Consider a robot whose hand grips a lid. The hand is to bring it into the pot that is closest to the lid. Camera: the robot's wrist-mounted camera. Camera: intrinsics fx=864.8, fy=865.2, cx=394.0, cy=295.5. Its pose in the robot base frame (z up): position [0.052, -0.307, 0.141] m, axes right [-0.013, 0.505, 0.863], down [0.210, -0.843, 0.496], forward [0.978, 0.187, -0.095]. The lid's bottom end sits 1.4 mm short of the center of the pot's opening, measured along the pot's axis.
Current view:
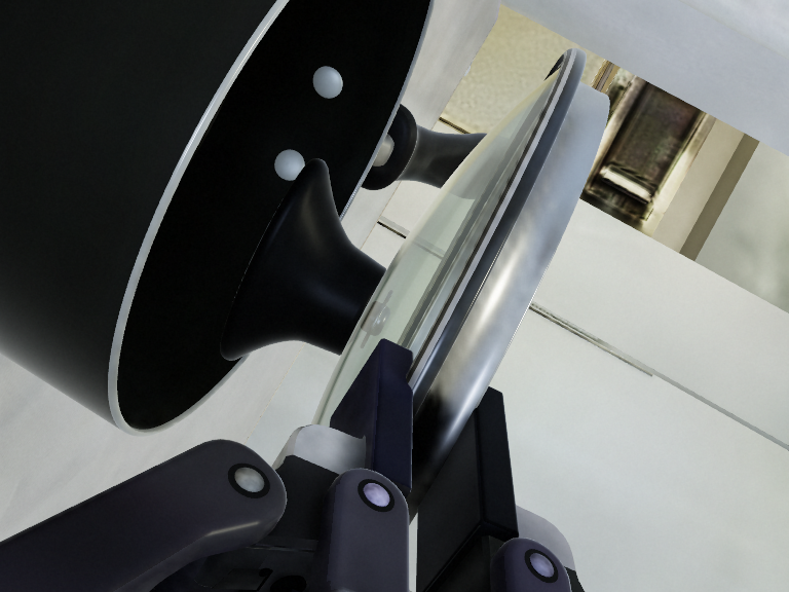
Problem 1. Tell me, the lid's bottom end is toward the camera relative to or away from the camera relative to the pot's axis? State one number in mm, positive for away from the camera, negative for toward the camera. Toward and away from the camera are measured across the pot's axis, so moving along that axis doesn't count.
-6.1

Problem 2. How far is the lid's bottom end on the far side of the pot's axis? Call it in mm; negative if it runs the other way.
-6.1

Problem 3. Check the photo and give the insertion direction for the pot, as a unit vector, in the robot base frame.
[0.00, 0.00, -1.00]

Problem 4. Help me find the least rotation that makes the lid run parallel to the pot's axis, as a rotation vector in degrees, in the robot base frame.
[3, -5, 0]

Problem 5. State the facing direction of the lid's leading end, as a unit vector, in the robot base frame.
[-0.08, -0.05, -1.00]

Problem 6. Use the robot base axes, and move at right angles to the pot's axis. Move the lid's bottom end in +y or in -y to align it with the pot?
+y

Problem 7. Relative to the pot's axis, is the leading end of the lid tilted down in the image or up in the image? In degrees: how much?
Down, 2 degrees

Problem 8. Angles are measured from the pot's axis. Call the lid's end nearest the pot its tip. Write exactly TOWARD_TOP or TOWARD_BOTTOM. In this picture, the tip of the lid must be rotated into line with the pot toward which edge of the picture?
TOWARD_TOP

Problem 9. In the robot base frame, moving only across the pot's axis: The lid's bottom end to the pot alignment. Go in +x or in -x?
+x

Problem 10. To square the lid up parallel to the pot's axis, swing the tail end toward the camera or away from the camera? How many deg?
Toward, 5 degrees

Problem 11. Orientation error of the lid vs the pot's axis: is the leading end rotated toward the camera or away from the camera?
Toward
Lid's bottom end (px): (257, 255)
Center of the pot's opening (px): (299, 182)
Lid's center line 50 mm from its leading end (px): (419, 341)
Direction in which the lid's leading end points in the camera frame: [-0.88, -0.47, 0.00]
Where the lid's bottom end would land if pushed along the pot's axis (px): (253, 253)
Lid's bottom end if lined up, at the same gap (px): (304, 185)
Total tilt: 6 degrees
